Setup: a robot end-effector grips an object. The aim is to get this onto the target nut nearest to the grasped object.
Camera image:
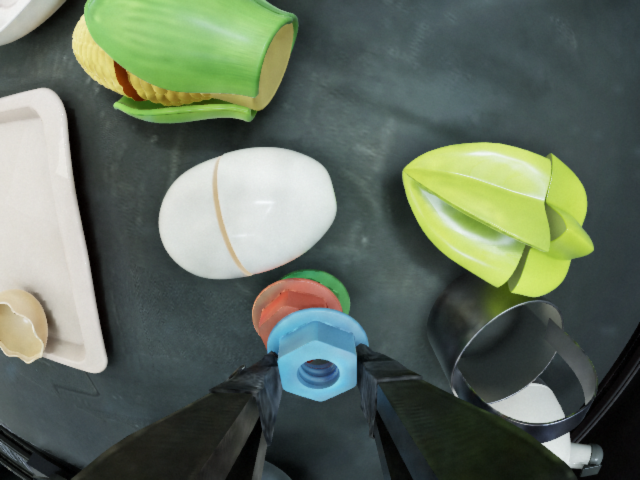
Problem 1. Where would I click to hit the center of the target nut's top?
(296, 338)

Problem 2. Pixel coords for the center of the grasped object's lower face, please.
(317, 348)

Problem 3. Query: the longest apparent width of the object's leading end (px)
101

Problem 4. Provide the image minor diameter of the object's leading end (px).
77

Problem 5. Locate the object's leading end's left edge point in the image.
(267, 346)

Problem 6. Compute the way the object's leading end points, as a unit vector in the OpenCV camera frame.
[-0.02, -0.33, 0.94]

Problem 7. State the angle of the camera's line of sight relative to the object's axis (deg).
39

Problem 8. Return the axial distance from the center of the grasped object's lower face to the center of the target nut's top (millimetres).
3

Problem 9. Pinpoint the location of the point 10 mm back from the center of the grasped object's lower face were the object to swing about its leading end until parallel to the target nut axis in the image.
(318, 368)

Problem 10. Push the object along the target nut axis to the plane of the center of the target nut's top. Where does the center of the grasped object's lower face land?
(317, 343)

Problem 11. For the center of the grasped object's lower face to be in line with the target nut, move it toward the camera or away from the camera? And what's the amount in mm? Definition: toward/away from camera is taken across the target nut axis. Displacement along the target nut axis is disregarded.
2 mm toward

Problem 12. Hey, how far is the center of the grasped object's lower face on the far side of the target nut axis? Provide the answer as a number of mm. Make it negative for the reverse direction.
2

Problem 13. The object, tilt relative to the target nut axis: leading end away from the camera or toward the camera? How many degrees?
1° away
